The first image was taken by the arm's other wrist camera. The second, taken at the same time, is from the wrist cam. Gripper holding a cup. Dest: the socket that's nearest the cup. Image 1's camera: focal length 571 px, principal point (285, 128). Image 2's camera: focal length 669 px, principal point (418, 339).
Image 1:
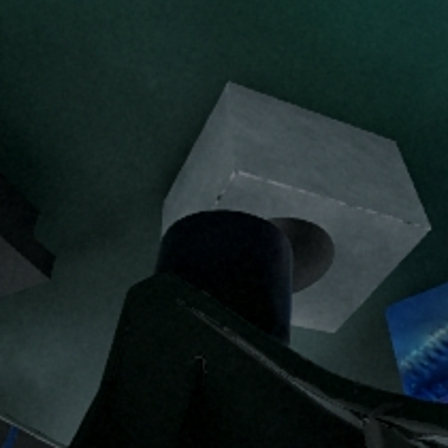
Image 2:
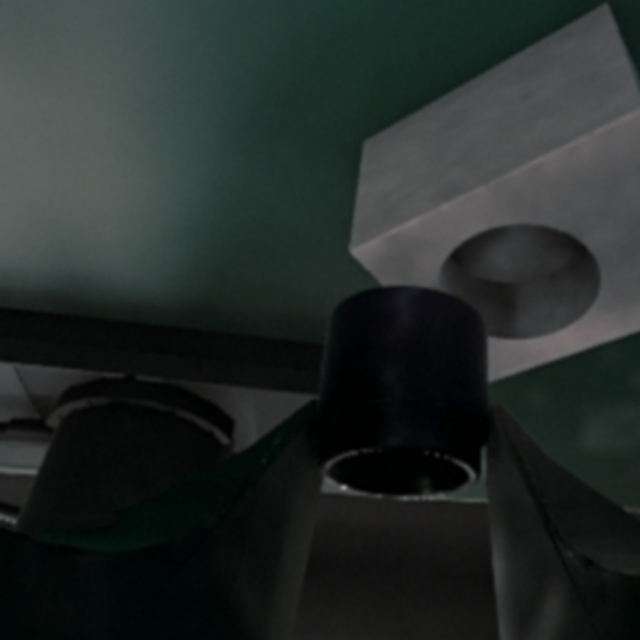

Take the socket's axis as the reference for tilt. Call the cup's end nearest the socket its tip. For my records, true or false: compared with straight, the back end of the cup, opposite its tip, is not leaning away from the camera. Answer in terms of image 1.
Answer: False
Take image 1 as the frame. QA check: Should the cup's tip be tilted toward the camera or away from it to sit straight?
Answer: The tip should be tilted 4° away from the camera.
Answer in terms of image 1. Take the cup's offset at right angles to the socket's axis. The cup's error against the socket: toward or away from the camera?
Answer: Toward
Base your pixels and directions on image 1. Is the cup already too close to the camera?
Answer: Yes
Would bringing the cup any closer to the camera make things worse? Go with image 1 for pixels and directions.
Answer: Yes
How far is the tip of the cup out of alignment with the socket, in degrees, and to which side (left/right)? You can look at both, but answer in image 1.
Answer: 9 degrees, right
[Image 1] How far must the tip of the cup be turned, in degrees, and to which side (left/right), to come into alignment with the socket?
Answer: 9 degrees, left
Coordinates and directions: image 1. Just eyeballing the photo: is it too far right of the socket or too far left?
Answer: It's too far left.
